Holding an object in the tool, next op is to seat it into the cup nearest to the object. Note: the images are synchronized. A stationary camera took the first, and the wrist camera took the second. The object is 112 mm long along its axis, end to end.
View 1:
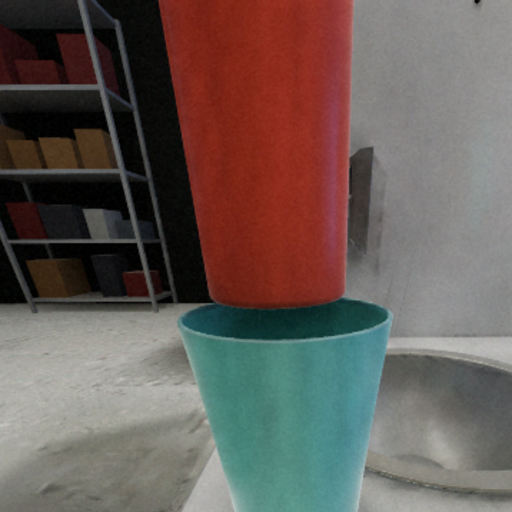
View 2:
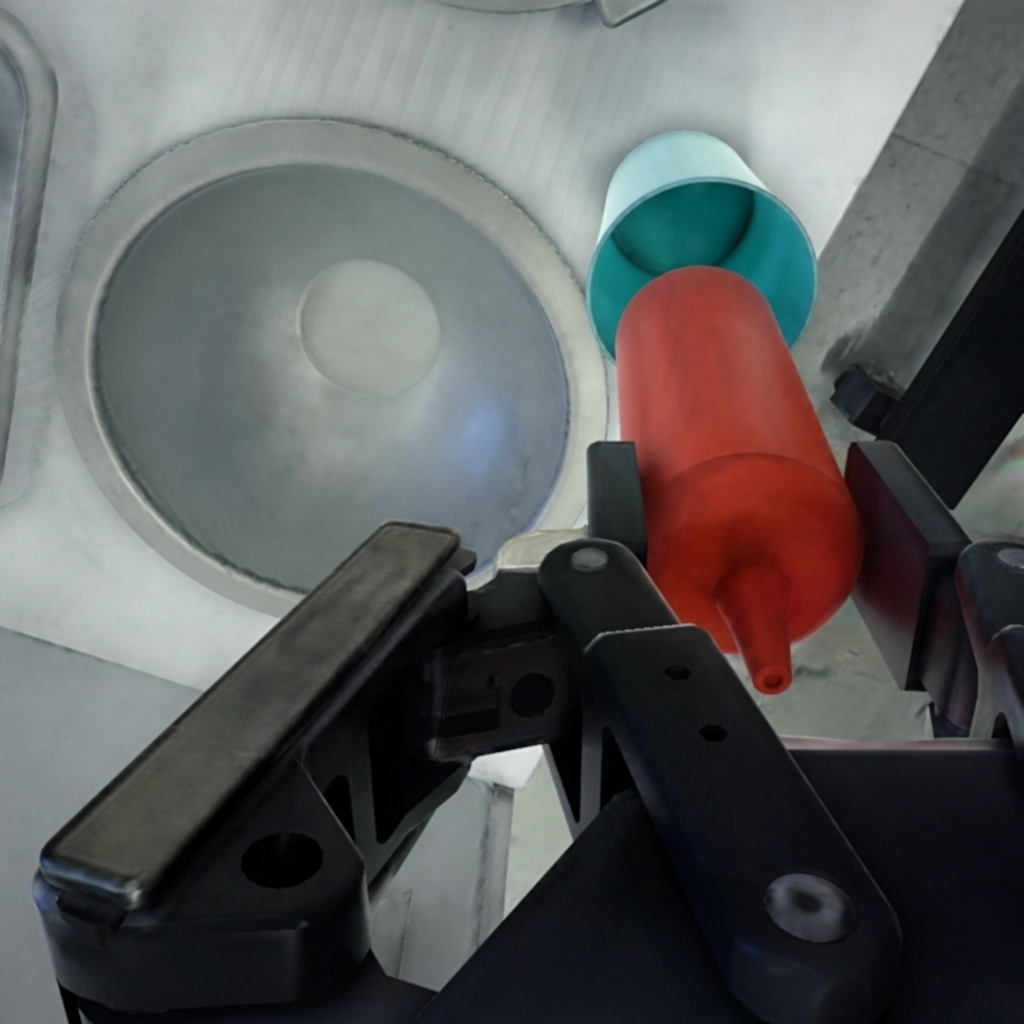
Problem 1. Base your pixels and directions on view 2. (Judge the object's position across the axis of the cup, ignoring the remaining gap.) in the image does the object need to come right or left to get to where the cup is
right

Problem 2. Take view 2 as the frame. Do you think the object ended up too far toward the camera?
No

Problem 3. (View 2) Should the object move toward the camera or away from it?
toward

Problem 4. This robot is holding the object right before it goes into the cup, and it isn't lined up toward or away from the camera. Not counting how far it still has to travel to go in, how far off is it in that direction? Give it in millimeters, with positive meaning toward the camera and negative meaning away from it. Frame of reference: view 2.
-9.3 mm
